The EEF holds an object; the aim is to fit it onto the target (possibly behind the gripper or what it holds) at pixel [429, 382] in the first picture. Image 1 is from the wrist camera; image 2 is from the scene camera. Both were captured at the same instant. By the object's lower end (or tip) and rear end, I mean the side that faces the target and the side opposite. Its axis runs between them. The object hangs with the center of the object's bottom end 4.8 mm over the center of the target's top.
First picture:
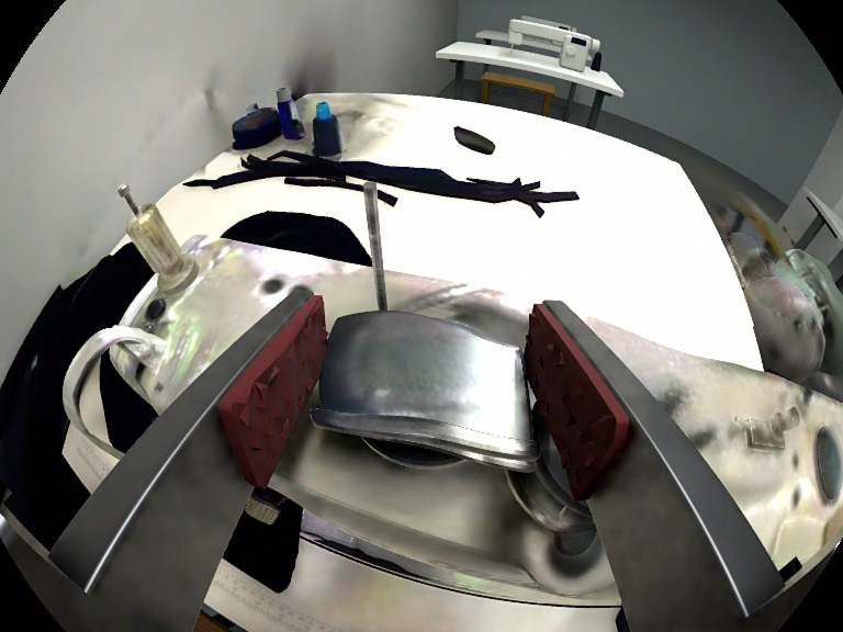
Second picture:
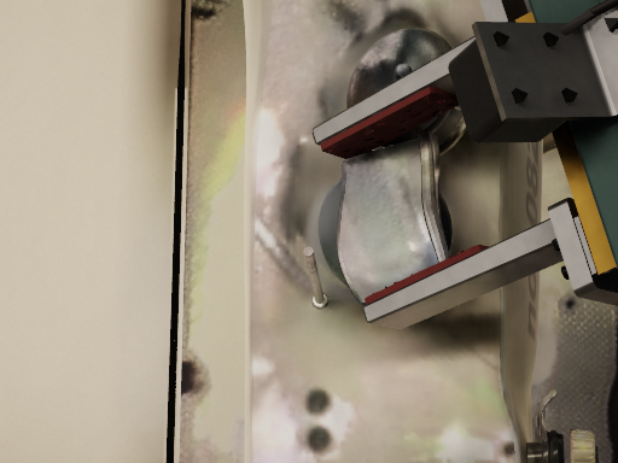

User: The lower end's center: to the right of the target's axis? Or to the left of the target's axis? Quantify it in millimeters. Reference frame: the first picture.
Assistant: Left, 0.2 mm
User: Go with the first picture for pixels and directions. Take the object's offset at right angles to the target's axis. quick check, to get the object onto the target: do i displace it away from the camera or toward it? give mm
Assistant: away from the camera, 1.8 mm
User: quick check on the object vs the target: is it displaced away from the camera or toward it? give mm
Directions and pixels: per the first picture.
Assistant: toward the camera, 1.8 mm
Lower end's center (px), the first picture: [428, 381]
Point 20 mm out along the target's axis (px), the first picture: [432, 340]
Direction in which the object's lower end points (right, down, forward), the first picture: [-0.01, 0.56, 0.83]
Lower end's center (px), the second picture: [390, 221]
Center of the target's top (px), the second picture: [384, 227]
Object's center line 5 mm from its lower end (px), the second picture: [389, 216]
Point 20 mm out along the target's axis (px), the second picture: [381, 205]
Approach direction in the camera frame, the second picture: [0.07, 0.31, 0.95]
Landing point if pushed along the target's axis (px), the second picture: [390, 227]
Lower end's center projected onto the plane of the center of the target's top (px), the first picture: [428, 389]
